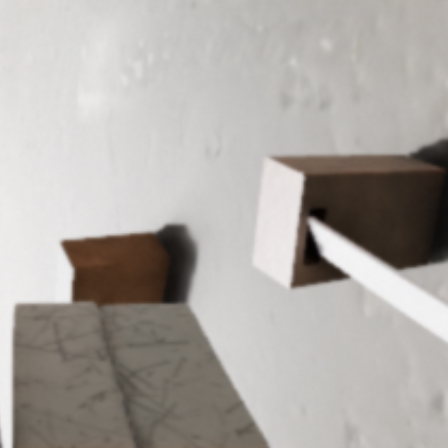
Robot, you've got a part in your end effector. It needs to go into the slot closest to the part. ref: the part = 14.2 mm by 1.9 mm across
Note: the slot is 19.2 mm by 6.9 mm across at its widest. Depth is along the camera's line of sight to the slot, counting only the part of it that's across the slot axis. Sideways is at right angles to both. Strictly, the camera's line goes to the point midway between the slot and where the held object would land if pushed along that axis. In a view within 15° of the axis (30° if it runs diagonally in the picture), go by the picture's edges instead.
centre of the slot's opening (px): (314, 237)
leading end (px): (316, 235)
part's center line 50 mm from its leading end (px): (402, 292)
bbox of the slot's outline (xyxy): [302, 207, 326, 266]
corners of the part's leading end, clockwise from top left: (307, 218), (312, 215), (325, 252), (320, 255)
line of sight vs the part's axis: 33°
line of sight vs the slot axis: 42°
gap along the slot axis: 0.9 mm
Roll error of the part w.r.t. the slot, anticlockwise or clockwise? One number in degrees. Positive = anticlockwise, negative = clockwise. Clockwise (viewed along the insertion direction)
28
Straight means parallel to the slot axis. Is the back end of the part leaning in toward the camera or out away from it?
toward
